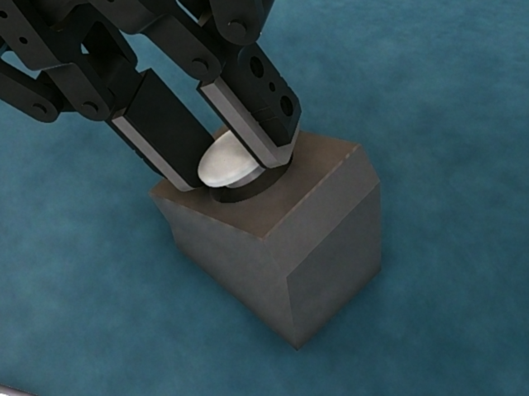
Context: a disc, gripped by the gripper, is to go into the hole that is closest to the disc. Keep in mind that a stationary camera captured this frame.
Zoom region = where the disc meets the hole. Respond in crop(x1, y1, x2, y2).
crop(140, 70, 310, 240)
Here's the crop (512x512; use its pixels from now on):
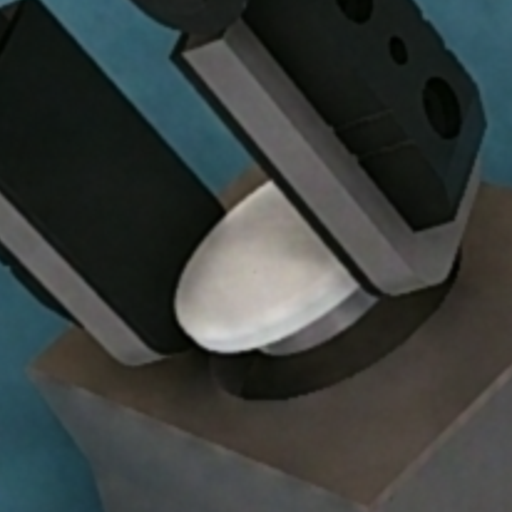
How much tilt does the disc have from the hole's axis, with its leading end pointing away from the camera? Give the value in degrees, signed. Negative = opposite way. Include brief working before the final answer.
Leading end at (326, 292)
10 mm back along its center line: (275, 225)
If it were straight, that would be at (283, 221)
The difference has a component of 1.6 px farther from the camera
At about 4.24 px/mm, that's 1.6 / 4.24 = 0.4 mm
Its back end leans asin(0.4 / 10) = 2° that way, so its leading end points closer to the camera
Final answer: -2
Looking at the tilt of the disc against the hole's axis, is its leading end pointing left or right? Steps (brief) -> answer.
Leading end at (326, 292)
10 mm back along its center line: (275, 225)
If it were straight, that would be at (283, 221)
The difference has a component of 8.2 px left
At about 9.37 px/mm, that's 8.2 / 9.37 = 0.9 mm
Its back end leans asin(0.9 / 10) = 5° that way, so its leading end points right
Final answer: right
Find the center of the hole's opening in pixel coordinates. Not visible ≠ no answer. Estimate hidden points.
(333, 303)
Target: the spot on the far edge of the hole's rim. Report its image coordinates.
(299, 247)
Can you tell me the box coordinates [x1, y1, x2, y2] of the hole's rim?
[210, 212, 461, 400]
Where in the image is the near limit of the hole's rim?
(371, 365)
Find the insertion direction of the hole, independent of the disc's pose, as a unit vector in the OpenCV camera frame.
[0.45, 0.73, 0.52]
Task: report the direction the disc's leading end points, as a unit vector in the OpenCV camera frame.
[0.53, 0.70, 0.48]
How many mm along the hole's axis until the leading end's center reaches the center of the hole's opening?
1.7 mm
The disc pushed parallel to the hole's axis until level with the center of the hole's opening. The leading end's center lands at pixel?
(333, 303)
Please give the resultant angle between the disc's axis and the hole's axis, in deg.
5
